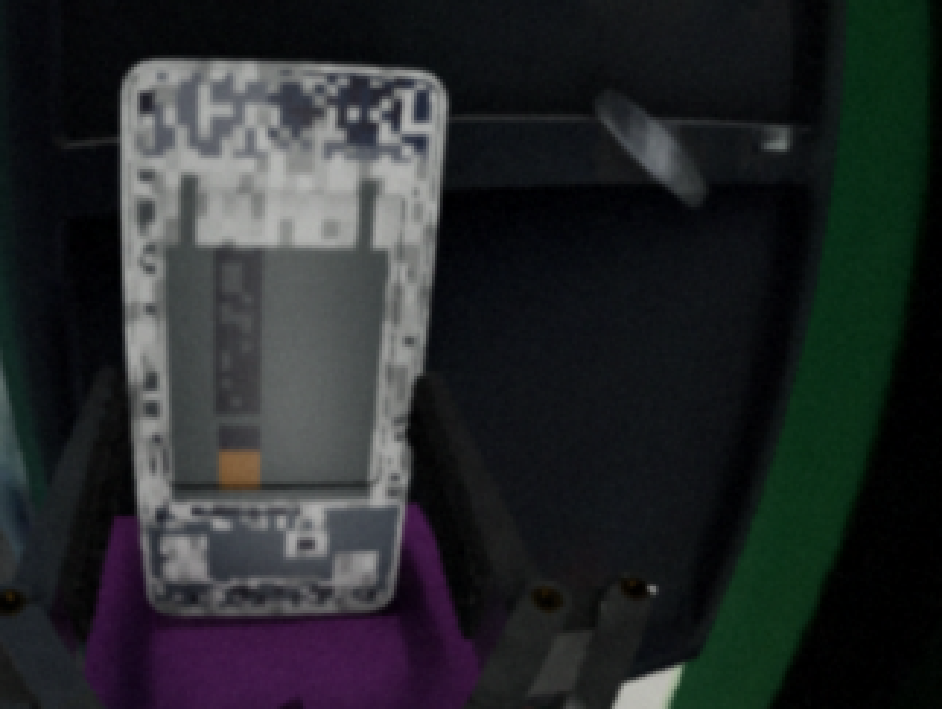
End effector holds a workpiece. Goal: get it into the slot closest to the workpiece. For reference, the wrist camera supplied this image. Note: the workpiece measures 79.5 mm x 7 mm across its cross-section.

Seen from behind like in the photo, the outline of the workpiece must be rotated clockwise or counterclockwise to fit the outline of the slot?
counterclockwise
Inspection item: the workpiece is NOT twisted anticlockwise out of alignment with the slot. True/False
True
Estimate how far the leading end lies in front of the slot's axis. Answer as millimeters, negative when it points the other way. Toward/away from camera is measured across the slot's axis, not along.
-0.2
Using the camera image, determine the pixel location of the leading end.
x=270, y=608
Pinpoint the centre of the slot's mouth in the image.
x=277, y=613
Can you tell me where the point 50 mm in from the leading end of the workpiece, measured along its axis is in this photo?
x=273, y=482
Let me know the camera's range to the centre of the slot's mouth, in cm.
24.0 cm
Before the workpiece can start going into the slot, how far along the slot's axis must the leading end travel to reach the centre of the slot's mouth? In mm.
2.0 mm
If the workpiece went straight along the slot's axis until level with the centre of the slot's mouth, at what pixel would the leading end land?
x=270, y=613
